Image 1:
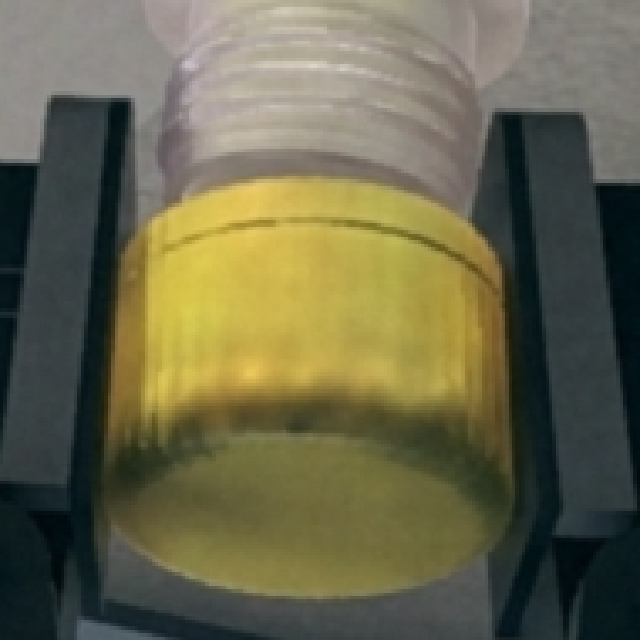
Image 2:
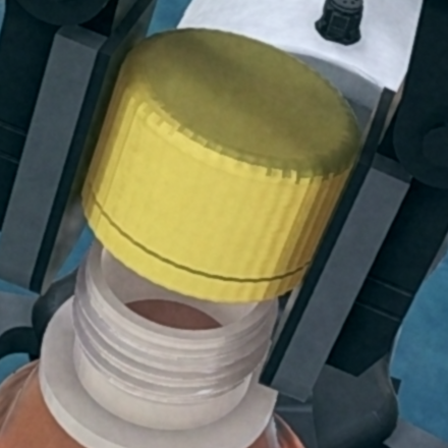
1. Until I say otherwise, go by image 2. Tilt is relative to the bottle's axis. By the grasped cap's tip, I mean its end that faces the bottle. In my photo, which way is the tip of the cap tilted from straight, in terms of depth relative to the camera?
Toward the camera

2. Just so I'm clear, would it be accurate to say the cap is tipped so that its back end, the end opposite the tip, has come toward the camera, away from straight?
No

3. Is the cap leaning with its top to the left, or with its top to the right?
Top to the right

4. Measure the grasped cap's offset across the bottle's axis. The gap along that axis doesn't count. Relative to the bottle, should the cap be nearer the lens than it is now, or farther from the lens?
Nearer
